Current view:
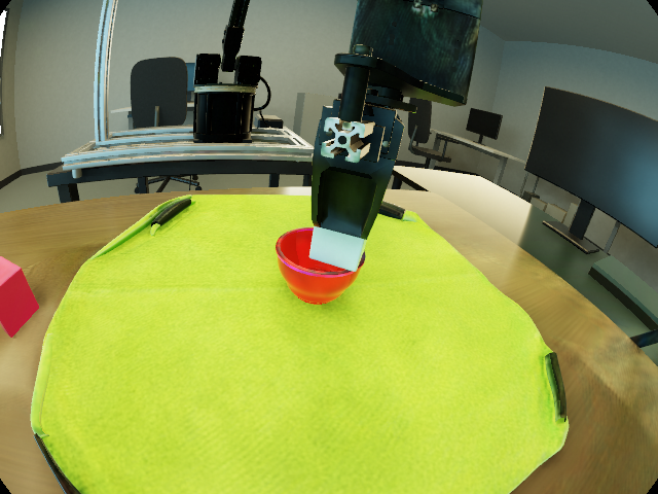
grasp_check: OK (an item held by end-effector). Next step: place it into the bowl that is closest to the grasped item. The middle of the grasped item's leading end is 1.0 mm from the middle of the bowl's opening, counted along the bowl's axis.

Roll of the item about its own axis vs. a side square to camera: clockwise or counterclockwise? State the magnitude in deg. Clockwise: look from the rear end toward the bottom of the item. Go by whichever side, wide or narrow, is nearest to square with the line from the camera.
8 degrees clockwise
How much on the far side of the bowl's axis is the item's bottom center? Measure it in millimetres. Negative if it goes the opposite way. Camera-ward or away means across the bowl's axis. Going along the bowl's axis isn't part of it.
-5.4
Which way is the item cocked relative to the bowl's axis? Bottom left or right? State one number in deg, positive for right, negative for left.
-2
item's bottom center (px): (338, 253)
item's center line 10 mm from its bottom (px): (341, 236)
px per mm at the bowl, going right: 1.9
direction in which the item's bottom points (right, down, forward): [-0.17, 0.85, 0.50]
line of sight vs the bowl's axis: 60 degrees
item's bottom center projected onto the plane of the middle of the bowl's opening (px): (337, 255)
